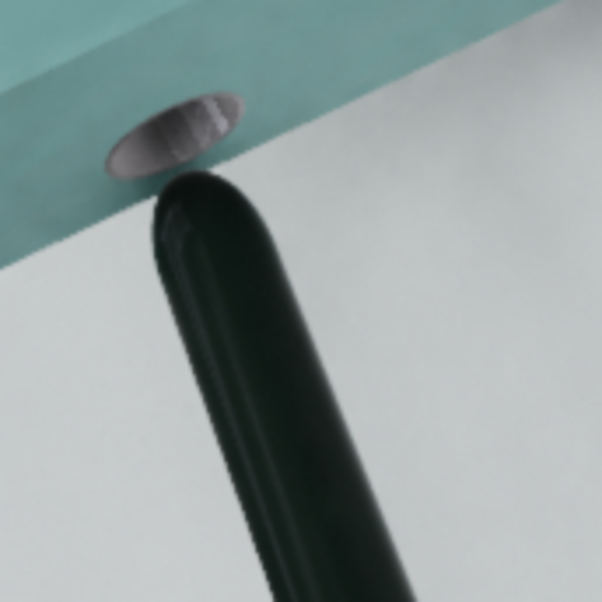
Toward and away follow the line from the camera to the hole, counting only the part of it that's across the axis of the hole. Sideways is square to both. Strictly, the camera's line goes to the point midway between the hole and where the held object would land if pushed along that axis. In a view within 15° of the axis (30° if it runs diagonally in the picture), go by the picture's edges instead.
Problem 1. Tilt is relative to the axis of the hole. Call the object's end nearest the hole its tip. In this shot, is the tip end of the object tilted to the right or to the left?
It's tilted to the right.

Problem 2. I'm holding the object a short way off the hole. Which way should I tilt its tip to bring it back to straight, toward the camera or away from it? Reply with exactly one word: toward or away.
toward

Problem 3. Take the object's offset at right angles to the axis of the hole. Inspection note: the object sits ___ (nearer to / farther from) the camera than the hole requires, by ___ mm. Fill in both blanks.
Farther from, 5.0 mm
